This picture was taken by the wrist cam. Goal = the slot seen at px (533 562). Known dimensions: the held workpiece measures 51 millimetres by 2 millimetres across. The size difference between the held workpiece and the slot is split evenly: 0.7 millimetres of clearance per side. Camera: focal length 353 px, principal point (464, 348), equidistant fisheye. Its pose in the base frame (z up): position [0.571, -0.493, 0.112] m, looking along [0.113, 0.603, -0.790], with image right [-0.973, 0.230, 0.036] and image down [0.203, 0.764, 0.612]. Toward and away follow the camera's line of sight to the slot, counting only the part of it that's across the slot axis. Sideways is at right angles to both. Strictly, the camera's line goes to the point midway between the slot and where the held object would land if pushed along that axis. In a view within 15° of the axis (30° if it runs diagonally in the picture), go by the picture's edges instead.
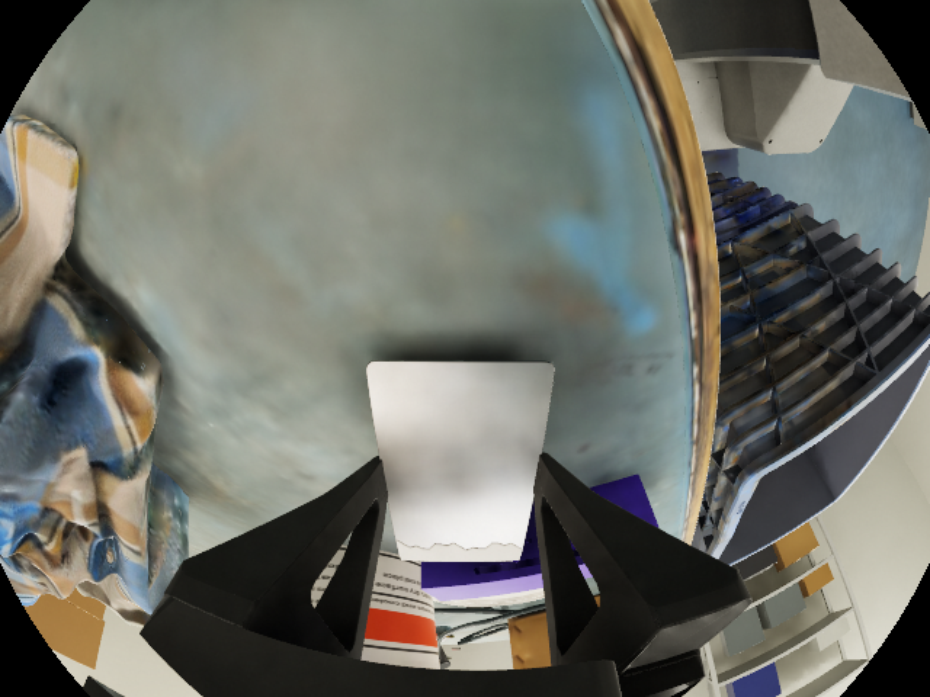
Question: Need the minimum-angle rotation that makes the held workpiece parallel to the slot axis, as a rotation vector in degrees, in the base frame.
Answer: [-14, 0, 14]
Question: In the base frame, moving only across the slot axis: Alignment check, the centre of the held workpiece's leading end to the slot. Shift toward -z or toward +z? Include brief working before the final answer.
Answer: Move to the right ≈ 26.6 mm, along [-0.92, 0.00, -0.39]
Move away from the viewer ≈ -13.6 mm, along [0.39, 0.00, -0.92]
z: 26.6 × -0.39 + -13.6 × -0.92 = 2.1 mm
Answer: +z
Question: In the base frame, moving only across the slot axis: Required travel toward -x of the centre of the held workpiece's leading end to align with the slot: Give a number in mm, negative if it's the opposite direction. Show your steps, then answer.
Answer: Move to the right ≈ 26.6 mm, along [-0.92, 0.00, -0.39]
Move away from the viewer ≈ -13.6 mm, along [0.39, 0.00, -0.92]
x: 26.6 × -0.92 + -13.6 × 0.39 = -29.8 mm
Answer: +29.8
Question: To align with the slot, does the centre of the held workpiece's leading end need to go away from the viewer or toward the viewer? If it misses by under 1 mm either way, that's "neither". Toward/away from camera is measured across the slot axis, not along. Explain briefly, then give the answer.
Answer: Leading end at (460, 560), slot at (533, 562)
Gap along the axis ≈ 9.8 mm
Pushed straight in, it lands at (465, 566)
Its miss has a component of 28.1 px away from the viewer
Scale that way ≈ 2.06 px/mm
Offset = 28.1 / 2.06 = 13.6 mm
Answer: toward
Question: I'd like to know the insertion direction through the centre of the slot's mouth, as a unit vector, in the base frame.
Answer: [0.00, 1.00, 0.00]
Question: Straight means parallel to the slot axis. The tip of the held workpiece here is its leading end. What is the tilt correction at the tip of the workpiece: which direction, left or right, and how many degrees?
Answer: Right, 18°
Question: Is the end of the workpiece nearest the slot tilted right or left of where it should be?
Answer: left
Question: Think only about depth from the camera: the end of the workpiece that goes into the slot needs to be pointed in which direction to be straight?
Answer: Away from the camera
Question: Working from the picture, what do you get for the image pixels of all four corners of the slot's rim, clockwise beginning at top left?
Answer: (473, 567), (591, 545), (593, 552), (474, 575)
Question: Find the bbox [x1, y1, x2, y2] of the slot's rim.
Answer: [473, 545, 593, 575]
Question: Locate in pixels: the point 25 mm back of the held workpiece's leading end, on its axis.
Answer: (460, 526)
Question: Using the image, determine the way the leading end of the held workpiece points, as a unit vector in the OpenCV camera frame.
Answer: [-0.01, 0.92, 0.40]
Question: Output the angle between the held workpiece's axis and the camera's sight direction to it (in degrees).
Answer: 32
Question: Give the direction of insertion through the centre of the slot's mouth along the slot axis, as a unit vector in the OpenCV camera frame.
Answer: [0.23, 0.76, 0.60]
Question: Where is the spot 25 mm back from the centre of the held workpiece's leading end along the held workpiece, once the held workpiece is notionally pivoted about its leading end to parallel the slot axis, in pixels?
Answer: (443, 541)
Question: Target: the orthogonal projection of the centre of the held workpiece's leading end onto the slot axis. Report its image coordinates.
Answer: (531, 555)
